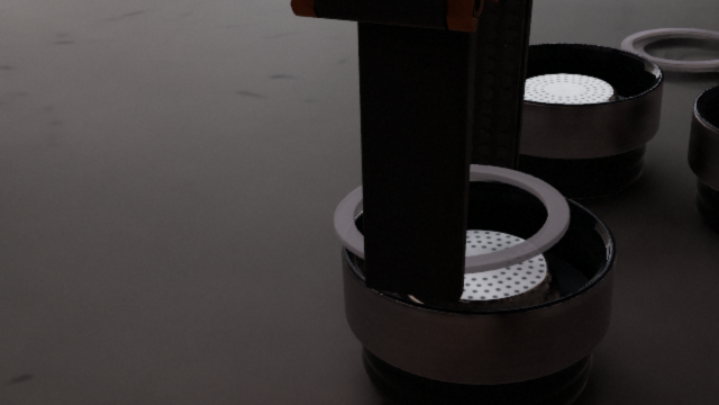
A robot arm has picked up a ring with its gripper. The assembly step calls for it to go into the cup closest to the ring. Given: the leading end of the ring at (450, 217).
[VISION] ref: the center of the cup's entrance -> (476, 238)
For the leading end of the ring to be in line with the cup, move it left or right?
Right
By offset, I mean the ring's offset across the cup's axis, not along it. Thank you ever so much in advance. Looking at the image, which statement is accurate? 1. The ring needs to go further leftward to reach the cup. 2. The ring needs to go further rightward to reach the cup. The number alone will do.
2
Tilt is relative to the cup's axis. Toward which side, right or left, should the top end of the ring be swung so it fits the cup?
right
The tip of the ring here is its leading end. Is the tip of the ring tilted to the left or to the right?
The tip is tilted to the right.
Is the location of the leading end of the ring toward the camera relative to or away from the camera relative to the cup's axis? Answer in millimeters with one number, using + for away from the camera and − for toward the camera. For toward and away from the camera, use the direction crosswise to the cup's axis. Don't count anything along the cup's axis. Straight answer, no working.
2.2
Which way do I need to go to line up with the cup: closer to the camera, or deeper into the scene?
Closer to the camera.
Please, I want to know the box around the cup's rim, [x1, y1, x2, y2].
[348, 183, 609, 308]
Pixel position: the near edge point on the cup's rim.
(478, 309)
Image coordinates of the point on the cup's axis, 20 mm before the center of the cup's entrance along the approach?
(477, 166)
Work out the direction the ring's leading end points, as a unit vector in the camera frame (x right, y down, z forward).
[0.07, 0.90, 0.43]
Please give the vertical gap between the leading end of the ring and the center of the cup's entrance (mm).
4.9 mm
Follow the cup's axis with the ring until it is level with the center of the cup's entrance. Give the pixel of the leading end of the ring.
(450, 234)
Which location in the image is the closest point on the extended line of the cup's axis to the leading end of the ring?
(476, 221)
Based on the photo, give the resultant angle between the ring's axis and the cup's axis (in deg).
2°
